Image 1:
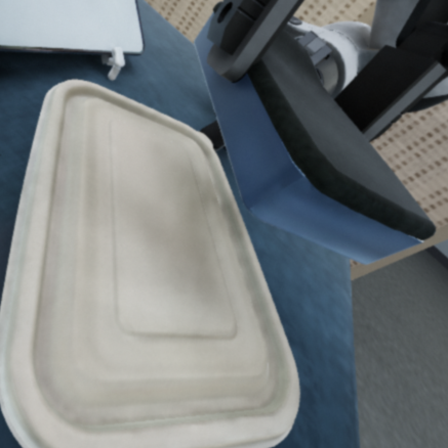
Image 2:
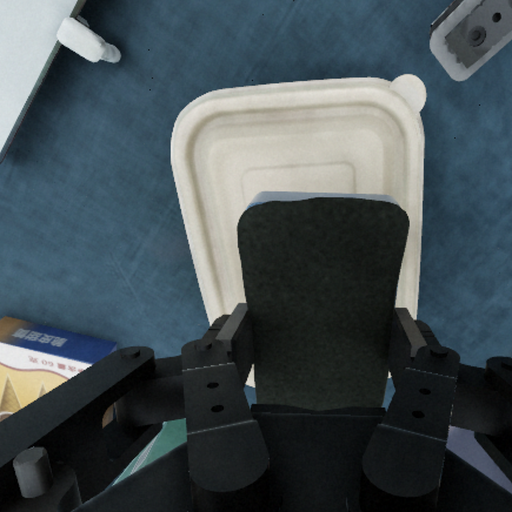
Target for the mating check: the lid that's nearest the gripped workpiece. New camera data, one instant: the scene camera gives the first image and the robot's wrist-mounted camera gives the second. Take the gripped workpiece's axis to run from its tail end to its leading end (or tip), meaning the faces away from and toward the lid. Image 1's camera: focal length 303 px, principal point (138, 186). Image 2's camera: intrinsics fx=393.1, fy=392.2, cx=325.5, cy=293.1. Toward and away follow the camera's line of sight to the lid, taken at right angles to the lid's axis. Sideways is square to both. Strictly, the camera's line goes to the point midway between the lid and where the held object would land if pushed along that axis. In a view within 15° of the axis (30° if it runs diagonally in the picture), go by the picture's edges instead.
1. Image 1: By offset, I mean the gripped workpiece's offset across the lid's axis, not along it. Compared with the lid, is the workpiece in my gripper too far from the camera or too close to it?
It's too far from the camera.
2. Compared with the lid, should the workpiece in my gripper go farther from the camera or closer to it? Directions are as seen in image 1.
It should go closer to the camera.
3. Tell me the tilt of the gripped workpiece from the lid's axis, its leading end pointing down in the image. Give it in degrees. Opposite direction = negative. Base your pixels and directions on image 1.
-1
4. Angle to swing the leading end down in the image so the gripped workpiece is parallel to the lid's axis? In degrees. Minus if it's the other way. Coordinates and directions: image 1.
1
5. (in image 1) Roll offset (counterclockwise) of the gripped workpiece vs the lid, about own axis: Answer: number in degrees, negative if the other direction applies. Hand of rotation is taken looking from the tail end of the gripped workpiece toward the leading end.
-5
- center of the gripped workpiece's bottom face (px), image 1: (261, 128)
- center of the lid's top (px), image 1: (165, 207)
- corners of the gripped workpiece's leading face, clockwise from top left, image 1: (191, 38), (268, 90), (371, 269), (244, 216)
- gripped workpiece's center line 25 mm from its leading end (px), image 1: (316, 77)
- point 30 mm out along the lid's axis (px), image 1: (204, 168)
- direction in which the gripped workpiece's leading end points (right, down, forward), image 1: [-0.51, 0.59, 0.63]
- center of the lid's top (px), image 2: (306, 271)
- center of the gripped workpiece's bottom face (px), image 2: (322, 316)
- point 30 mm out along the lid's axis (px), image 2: (302, 298)
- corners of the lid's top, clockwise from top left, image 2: (237, 168), (354, 161), (359, 352), (268, 355)
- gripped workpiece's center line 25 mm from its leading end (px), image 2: (321, 352)
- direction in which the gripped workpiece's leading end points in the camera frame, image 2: [0.00, -0.50, 0.87]
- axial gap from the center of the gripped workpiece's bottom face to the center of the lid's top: 54.2 mm
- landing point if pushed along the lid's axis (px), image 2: (324, 263)
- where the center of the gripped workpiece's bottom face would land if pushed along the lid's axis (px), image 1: (181, 205)
